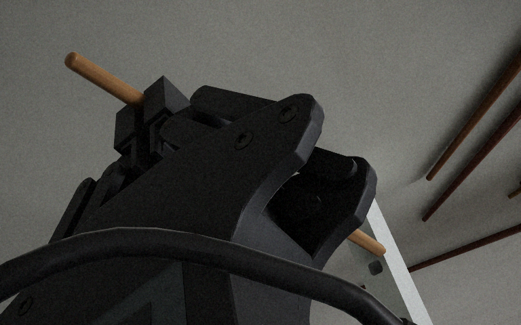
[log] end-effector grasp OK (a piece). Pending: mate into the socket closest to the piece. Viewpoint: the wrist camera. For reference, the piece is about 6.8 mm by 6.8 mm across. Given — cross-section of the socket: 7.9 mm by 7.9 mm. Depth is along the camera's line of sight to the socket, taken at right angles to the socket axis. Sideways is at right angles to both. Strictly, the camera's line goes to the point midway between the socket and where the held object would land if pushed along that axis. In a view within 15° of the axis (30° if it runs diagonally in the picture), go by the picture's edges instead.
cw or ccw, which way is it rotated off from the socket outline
ccw
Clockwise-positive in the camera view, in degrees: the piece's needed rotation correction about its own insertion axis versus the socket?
12.9°
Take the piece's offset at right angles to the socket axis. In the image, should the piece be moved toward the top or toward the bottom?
Bottom
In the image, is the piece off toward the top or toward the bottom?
Top
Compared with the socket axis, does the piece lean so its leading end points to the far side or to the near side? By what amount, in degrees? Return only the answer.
far side, 1.2°
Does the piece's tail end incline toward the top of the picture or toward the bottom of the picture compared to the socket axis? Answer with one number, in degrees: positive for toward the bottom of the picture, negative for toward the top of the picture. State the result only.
+0.1
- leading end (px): (380, 250)
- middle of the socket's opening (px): (375, 267)
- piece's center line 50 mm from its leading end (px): (348, 230)
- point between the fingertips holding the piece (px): (160, 108)
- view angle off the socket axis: 22.7°
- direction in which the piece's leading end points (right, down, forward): [0.50, 0.33, 0.80]
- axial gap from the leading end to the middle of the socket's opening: 3.9 mm
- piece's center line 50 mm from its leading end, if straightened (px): (346, 230)
